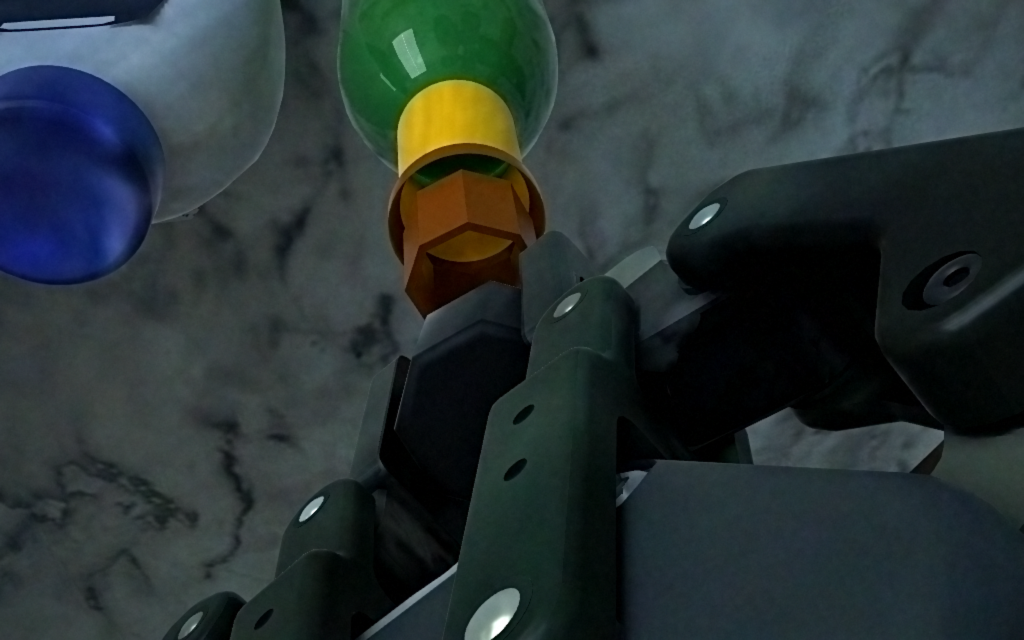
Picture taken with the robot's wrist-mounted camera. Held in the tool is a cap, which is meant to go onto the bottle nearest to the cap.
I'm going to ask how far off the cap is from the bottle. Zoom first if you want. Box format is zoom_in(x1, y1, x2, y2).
zoom_in(290, 60, 700, 470)
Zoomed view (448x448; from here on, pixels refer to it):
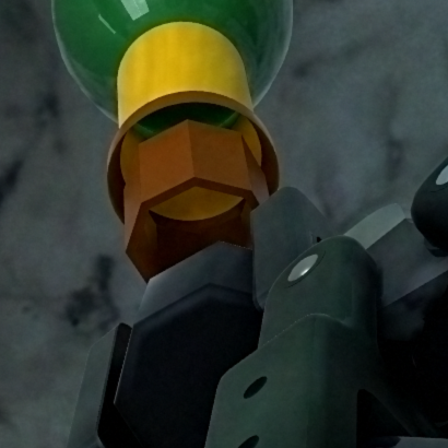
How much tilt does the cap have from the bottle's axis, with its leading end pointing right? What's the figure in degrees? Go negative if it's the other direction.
6
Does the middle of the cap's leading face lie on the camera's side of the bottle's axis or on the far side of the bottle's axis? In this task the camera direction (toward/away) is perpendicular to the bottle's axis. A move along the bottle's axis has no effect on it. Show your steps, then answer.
Leading end at (233, 334), bottle at (201, 243)
Gap along the axis ≈ 18.3 mm
Pushed straight on, it lands at (222, 260)
Its miss has a component of 19.8 px away from the camera
Scale that way ≈ 5.82 px/mm
Offset = 19.8 / 5.82 = 3.4 mm
So: Far side
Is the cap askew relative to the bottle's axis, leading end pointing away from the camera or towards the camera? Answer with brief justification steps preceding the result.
If it were straight, the cap would be seen about 36° from end-on
It's seen about 20° from end-on
Its tail end leans 36 - 20 = 16° towards the camera, so its leading end points away from the camera
So: Away
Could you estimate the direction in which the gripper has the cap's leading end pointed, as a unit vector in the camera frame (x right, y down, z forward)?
[0.04, -0.30, 0.95]
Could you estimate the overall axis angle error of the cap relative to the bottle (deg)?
18
